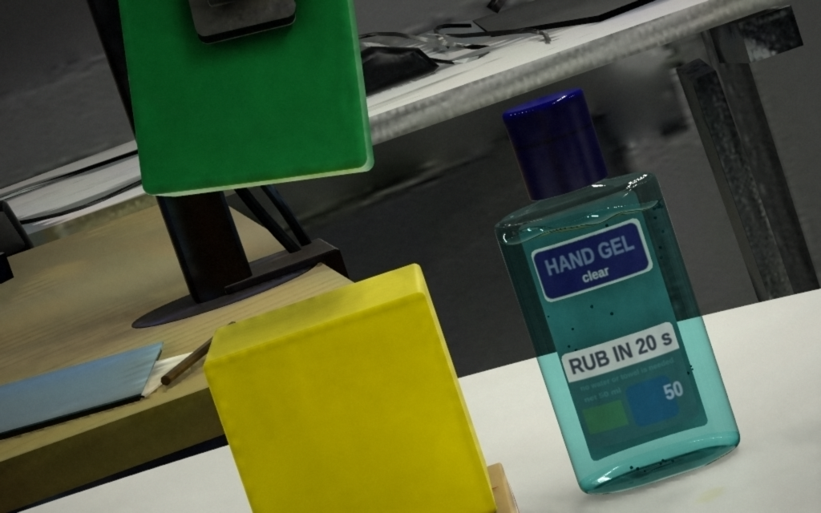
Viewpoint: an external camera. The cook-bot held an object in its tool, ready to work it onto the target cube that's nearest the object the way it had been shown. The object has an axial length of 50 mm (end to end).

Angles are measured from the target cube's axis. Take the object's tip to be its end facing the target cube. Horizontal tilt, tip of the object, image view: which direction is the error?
Left
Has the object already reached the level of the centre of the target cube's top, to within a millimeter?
no
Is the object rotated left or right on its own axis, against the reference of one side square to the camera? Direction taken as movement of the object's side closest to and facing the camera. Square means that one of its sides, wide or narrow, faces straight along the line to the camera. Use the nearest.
left
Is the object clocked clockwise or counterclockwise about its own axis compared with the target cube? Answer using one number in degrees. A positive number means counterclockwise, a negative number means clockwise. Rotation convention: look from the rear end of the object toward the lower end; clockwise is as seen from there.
-1
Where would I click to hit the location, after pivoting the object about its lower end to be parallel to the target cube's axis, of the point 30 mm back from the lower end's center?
(220, 56)
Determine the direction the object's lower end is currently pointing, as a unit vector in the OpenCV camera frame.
[0.13, 0.99, 0.01]
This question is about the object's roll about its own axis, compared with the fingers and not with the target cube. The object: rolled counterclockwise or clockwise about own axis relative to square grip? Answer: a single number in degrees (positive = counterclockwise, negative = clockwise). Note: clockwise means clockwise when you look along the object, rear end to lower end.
1
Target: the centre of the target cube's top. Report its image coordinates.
(313, 310)
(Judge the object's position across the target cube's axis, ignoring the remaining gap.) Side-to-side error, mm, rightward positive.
-1.4 mm
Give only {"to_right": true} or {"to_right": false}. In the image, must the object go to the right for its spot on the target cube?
{"to_right": true}
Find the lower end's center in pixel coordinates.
(263, 183)
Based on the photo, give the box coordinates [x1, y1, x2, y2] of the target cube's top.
[199, 260, 424, 365]
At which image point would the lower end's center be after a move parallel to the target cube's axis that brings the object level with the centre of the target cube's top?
(304, 303)
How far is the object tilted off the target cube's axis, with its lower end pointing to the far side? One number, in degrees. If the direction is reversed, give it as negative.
-6
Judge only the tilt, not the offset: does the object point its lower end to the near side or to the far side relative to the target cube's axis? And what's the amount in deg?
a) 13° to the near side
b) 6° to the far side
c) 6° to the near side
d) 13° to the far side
c
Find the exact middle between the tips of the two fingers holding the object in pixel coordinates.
(263, 56)
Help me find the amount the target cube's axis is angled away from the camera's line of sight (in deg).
82°
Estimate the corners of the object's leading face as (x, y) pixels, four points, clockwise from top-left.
(143, 196), (367, 167), (375, 171), (167, 198)
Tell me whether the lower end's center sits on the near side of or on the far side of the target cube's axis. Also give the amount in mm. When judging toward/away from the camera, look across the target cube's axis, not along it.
far side, 16.9 mm
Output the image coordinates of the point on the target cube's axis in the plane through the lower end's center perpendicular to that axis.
(271, 187)
